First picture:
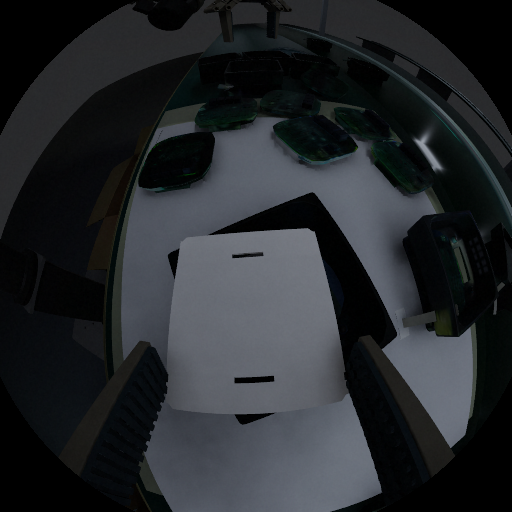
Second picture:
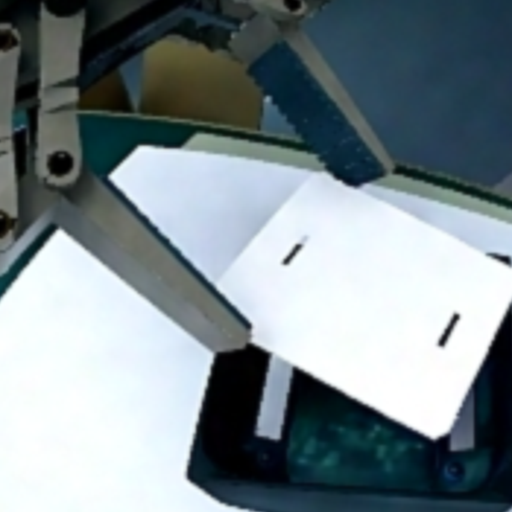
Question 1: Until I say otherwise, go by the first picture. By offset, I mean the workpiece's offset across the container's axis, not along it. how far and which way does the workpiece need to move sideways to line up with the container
15 mm right

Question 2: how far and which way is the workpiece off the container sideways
15 mm left

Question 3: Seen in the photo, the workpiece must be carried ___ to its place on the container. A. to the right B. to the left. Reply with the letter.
A

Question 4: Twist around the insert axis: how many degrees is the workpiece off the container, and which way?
21.6°, clockwise

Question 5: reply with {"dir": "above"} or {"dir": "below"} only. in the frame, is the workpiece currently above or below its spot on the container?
{"dir": "below"}

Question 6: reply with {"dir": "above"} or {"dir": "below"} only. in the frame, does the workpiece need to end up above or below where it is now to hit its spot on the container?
{"dir": "above"}

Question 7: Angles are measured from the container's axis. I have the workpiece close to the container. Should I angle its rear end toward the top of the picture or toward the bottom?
Bottom

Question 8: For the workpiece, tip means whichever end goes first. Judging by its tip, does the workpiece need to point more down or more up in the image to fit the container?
up
